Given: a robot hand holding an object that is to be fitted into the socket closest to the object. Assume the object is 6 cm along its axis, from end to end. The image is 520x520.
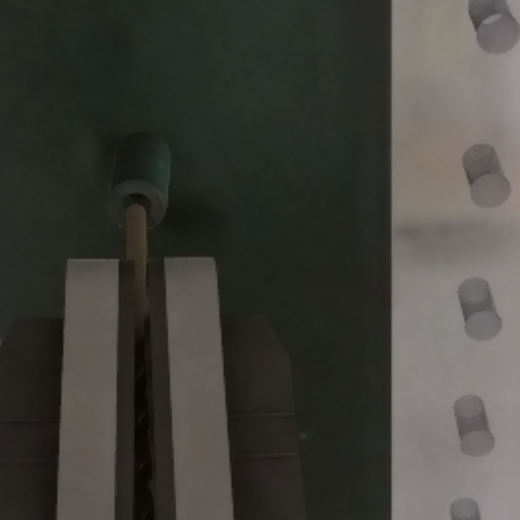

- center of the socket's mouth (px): (135, 207)
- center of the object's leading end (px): (135, 211)
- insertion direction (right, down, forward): [0.00, -0.56, 0.83]
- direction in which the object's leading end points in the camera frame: [-0.08, -0.57, 0.82]
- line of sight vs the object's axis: 31.8°
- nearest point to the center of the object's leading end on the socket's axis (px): (134, 221)
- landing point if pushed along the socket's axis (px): (137, 197)
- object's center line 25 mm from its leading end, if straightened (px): (120, 326)

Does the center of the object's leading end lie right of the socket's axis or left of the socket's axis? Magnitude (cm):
0.00 cm

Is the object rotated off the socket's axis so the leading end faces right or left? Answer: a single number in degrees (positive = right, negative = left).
-4.7

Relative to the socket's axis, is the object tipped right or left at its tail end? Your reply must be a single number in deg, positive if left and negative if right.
-4.7

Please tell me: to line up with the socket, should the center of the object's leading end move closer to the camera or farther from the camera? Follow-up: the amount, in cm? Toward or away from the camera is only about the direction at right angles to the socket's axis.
0.16 cm farther

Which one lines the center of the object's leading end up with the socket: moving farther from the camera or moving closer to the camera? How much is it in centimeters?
0.16 cm farther
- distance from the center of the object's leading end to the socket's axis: 0.16 cm
